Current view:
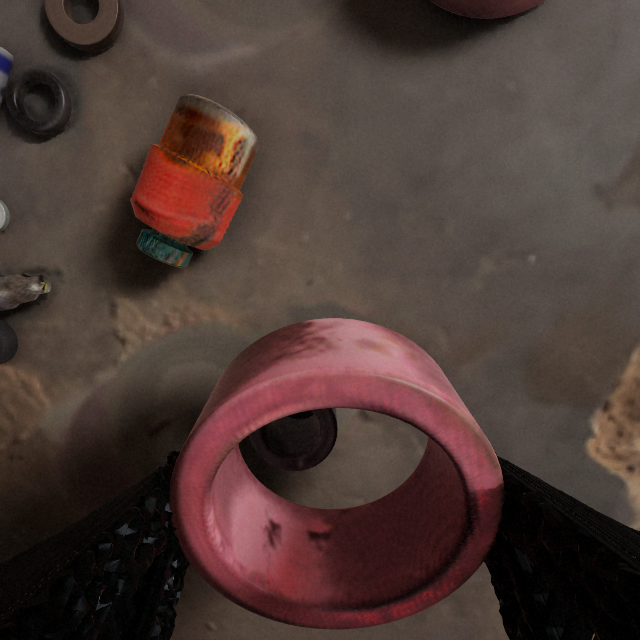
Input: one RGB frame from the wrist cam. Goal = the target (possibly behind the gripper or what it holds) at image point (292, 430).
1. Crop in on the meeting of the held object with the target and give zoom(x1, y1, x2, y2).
zoom(110, 280, 460, 630)
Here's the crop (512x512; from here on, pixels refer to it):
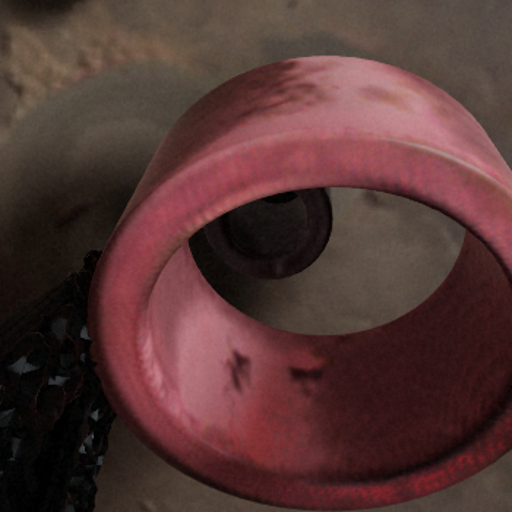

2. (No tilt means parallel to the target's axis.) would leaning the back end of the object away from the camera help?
no

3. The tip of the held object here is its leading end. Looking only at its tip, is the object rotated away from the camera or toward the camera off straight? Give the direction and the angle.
Toward the camera, 11.2°

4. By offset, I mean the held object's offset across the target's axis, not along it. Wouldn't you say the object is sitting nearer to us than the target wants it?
Yes

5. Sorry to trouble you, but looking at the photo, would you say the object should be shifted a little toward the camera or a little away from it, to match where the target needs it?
away

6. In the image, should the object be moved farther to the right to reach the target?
No

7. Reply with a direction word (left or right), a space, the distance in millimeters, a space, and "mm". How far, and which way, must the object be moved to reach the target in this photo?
left 11.7 mm
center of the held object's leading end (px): (325, 225)
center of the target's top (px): (267, 220)
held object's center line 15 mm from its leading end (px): (327, 281)
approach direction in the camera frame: [0.01, -0.14, 0.99]
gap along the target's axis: 9.4 mm
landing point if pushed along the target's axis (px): (324, 205)
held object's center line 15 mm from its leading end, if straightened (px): (327, 265)
